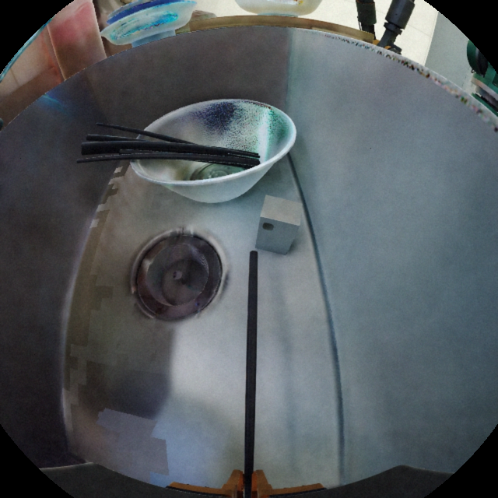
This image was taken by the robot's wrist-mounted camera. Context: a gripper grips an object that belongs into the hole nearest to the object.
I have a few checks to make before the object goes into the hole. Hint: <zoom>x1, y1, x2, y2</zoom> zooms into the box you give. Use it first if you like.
<zoom>190, 190, 290, 290</zoom>
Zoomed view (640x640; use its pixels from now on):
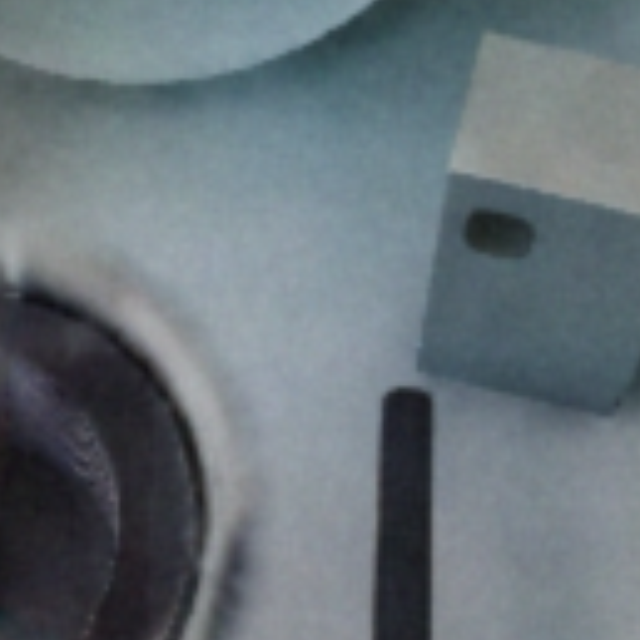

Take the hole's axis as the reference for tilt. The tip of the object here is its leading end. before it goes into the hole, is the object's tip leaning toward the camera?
no

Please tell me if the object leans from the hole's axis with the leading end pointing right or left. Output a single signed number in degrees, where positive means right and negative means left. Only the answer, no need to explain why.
-11.2

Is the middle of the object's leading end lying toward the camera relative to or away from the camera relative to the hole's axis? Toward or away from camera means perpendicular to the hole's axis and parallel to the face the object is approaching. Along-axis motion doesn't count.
away
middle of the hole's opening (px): (498, 235)
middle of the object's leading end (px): (406, 400)
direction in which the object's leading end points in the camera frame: [0.02, -0.80, 0.60]
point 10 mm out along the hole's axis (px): (486, 291)
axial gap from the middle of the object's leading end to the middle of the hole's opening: 27.3 mm
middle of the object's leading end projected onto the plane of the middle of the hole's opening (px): (446, 241)
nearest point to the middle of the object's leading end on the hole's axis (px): (461, 397)
